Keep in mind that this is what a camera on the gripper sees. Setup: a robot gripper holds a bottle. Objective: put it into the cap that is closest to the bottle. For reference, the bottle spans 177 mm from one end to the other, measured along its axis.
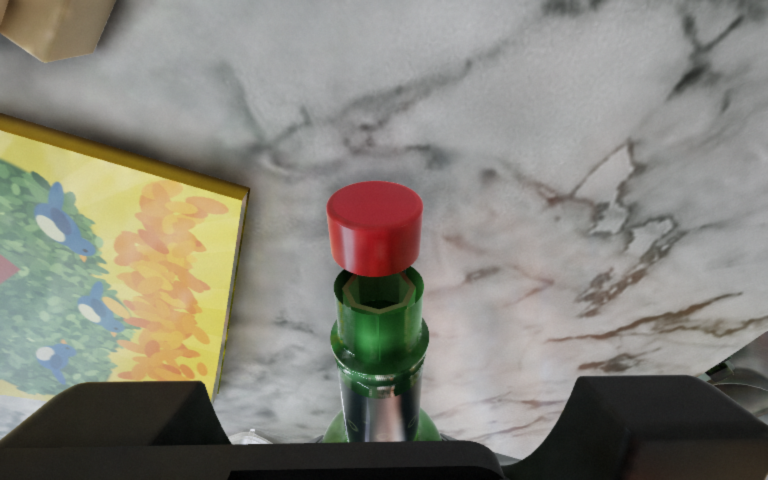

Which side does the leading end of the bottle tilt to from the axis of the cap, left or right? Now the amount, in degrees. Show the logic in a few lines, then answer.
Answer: Leading end at [378, 283]
50 mm back along its center line: [381, 403]
If it were straight, that would be at [380, 389]
The difference has a component of 0.4 px right
At about 3.0 px/mm, that's 0.4 / 3.0 = 0.1 mm
Its tail end leans asin(0.1 / 50) = 0° that way
=> 0 degrees

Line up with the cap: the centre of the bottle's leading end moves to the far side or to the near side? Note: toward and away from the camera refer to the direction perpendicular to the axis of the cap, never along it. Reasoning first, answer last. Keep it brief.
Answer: Leading end at [378, 283], cap at [375, 246]
Gap along the axis ≈ 4.1 mm
Pushed straight in, it lands at [378, 271]
Its miss has a component of 24.3 px to the near side
Scale that way ≈ 2.54 px/mm
Offset = 24.3 / 2.54 = 9.6 mm
=> far side

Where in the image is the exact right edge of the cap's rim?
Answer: [418, 246]

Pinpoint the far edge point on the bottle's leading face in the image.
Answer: [378, 258]

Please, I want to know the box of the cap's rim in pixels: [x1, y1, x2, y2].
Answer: [333, 223, 418, 275]

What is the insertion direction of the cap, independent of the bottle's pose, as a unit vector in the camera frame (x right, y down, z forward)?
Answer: [0.00, -0.80, -0.60]

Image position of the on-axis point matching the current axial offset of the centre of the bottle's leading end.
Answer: [376, 258]
